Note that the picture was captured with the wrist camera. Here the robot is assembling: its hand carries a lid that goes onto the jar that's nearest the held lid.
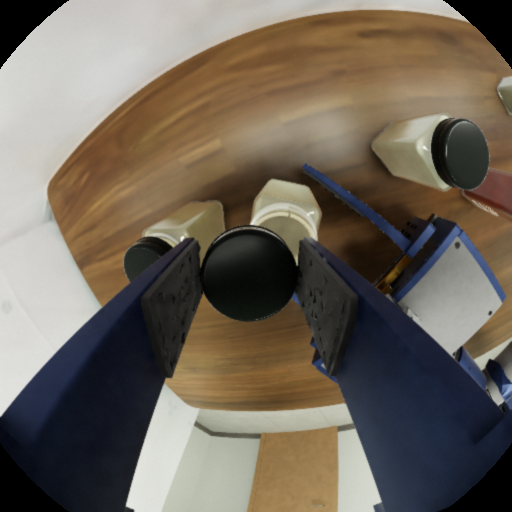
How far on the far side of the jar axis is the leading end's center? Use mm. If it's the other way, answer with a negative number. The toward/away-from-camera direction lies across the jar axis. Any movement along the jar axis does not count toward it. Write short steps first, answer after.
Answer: Leading end at (248,270), jar at (281,245)
Gap along the axis ≈ 17.4 mm
Pushed straight on, it lands at (254,253)
Its miss has a component of 13.8 px away from the camera
Scale that way ≈ 1.76 px/mm
Offset = 13.8 / 1.76 = 7.8 mm
So: +7.8
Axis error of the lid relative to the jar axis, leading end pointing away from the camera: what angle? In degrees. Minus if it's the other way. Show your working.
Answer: If it were straight, the lid would be seen about 32° from end-on
It's seen about 17° from end-on
Its back end leans 32 - 17 = 15° towards the camera, so its leading end points away from the camera
So: +15
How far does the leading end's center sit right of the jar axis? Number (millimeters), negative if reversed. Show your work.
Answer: Leading end at (248,270), jar at (281,245)
Gap along the axis ≈ 17.4 mm
Pushed straight on, it lands at (254,253)
Its miss has a component of 24.3 px left
Scale that way ≈ 1.95 px/mm
Offset = 24.3 / 1.95 = 12.5 mm
So: -12.5
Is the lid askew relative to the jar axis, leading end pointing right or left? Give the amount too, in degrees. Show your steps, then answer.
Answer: Leading end at (248,270)
10 mm back along its center line: (249,277)
If it were straight, that would be at (244,282)
The difference has a component of 3.5 px right
At about 2.43 px/mm, that's 3.5 / 2.43 = 1.4 mm
Its back end leans asin(1.4 / 10) = 8° that way, so its leading end points left
So: Left, 8 degrees
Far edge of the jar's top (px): (273,275)
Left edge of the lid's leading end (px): (204,261)
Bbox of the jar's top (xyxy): [246, 211, 316, 276]
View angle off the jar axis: 24 degrees
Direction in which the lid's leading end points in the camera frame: [-0.05, -0.23, 0.97]
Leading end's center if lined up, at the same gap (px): (279,262)
